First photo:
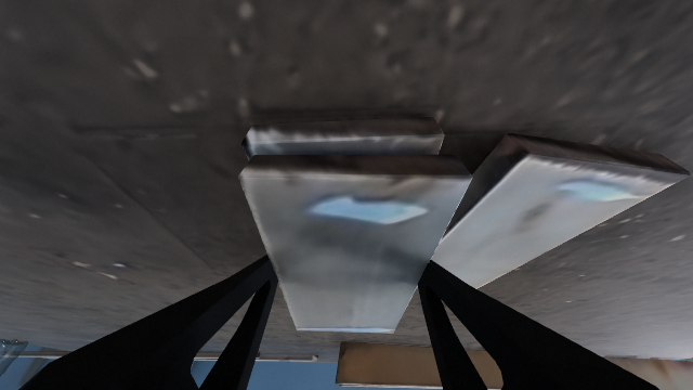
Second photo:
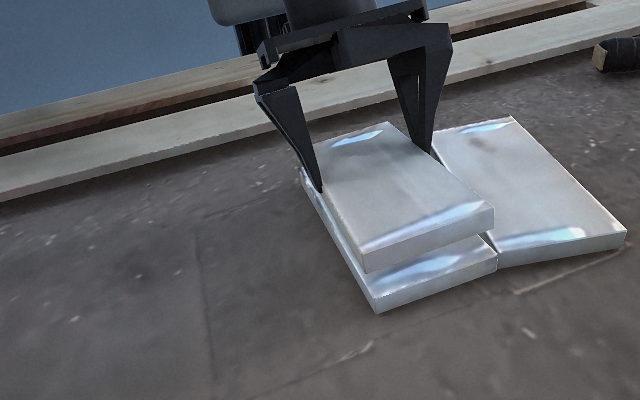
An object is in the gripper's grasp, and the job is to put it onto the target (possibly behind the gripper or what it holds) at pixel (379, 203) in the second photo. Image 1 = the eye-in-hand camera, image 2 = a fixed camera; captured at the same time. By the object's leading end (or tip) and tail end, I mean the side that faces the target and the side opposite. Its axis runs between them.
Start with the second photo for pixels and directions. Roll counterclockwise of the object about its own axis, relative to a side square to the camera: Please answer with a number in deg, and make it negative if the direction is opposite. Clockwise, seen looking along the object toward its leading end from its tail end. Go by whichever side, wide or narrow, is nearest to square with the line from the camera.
17
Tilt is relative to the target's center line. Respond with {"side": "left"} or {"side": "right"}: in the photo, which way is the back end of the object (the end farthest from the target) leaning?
{"side": "left"}
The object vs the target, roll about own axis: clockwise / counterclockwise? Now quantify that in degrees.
clockwise, 3°
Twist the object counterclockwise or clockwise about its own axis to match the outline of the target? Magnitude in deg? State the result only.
counterclockwise, 3°
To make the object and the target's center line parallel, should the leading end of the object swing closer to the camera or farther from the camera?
farther
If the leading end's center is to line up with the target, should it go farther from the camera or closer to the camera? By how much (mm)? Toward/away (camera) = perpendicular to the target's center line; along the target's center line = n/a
farther, 1 mm
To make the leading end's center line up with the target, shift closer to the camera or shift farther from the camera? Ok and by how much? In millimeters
farther, 1 mm
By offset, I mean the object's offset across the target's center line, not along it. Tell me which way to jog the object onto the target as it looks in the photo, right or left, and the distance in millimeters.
Left, 1 millimeter
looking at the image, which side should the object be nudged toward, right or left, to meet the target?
left
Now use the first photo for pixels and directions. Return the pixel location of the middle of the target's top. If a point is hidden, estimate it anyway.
(346,244)
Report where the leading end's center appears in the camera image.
(347,263)
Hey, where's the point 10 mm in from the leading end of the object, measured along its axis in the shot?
(346,279)
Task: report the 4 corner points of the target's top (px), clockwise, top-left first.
(232,141), (447,135), (393,287), (307,287)
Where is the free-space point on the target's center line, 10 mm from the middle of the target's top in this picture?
(345,259)
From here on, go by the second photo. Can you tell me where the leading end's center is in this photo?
(380,190)
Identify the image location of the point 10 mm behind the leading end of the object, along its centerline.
(378,177)
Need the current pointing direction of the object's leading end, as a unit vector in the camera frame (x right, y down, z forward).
[0.20, 0.84, 0.50]
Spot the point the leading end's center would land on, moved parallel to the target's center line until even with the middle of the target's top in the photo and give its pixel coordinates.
(381,204)
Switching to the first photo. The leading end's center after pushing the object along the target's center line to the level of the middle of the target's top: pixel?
(347,245)
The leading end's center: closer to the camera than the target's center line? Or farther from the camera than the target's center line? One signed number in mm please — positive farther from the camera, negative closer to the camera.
1
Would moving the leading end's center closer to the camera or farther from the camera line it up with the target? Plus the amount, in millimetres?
closer, 1 mm
